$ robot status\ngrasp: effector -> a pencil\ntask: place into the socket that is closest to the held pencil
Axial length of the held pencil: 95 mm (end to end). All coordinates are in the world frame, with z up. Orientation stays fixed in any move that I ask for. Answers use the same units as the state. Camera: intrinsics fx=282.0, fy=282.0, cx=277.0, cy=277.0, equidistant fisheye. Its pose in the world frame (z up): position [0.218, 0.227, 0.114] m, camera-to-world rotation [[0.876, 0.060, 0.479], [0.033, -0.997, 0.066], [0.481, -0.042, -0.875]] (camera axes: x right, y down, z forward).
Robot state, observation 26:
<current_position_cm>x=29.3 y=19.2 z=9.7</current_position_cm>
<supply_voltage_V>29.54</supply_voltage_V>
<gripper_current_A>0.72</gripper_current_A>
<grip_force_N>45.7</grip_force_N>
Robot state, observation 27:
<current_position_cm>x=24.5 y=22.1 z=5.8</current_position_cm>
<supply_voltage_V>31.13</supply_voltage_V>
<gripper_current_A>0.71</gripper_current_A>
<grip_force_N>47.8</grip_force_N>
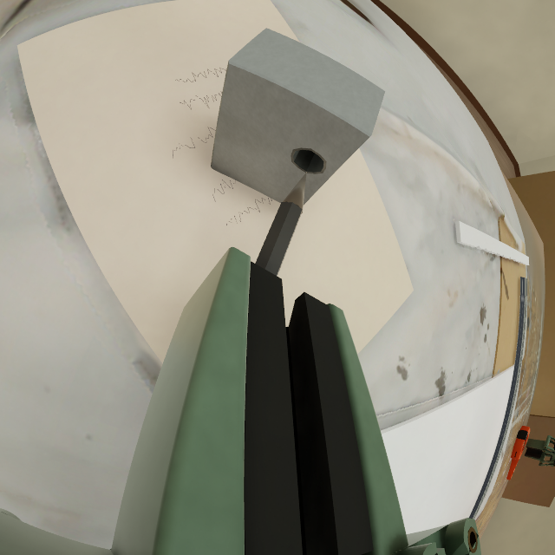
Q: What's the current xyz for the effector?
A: x=24.5 y=22.1 z=5.8
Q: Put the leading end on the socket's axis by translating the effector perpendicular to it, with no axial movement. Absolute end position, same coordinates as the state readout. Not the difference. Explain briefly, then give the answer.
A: Now at x=24.5 y=22.1 z=5.8
Move by x=-0.1 y=0.1 z=0.1
x: 24.5 - 0.1 = 24.4
y: 22.1 + 0.1 = 22.2
z: 5.8 + 0.1 = 5.9
=> x=24.4 y=22.2 z=5.9
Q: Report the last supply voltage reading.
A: 31.13 V
